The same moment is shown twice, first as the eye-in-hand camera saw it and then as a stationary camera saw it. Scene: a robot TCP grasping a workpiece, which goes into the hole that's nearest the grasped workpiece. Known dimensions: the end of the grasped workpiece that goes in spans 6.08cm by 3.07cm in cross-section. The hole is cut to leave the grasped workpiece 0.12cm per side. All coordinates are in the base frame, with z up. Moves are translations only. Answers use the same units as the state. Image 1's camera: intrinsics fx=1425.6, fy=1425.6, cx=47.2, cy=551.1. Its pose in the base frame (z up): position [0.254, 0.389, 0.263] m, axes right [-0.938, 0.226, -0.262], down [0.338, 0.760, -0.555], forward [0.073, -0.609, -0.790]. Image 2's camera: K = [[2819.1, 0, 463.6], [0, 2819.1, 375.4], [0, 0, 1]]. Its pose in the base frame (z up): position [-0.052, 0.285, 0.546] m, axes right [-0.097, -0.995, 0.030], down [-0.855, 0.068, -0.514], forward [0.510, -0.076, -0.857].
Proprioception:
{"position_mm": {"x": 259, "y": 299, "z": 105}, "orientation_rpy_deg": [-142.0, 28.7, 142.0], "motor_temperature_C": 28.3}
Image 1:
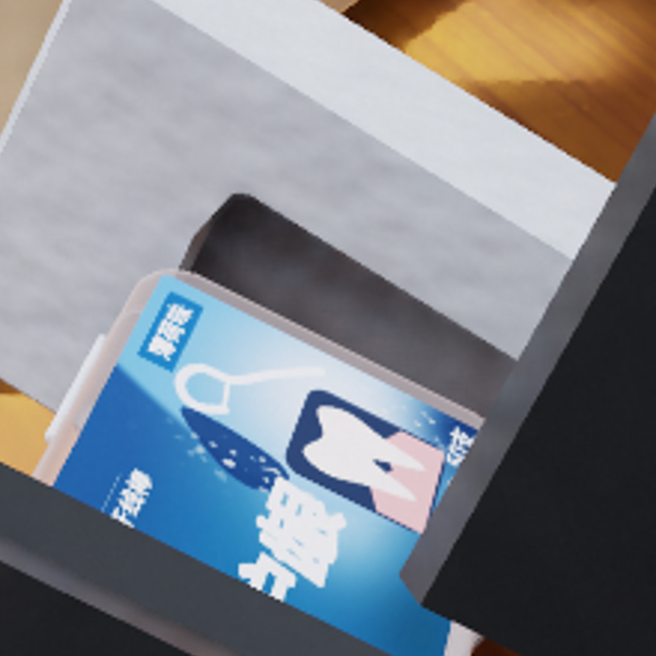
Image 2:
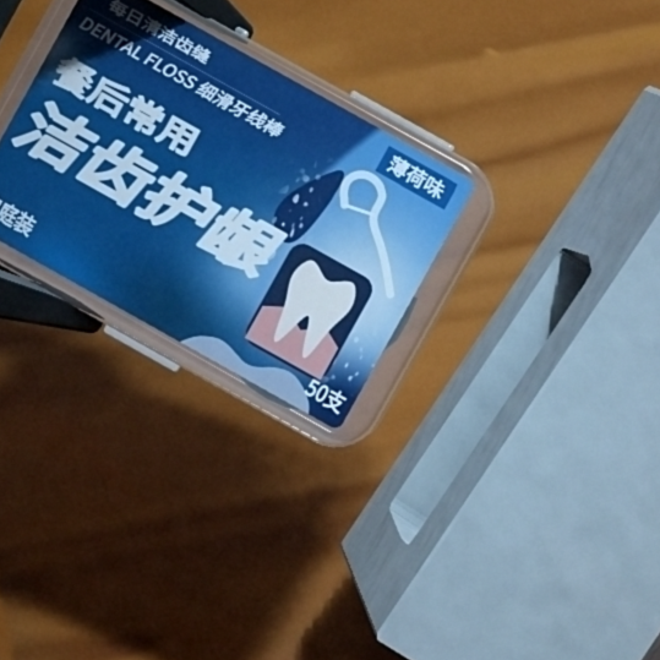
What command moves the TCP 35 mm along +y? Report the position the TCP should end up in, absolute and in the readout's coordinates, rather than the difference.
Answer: {"x": 259, "y": 334, "z": 105}
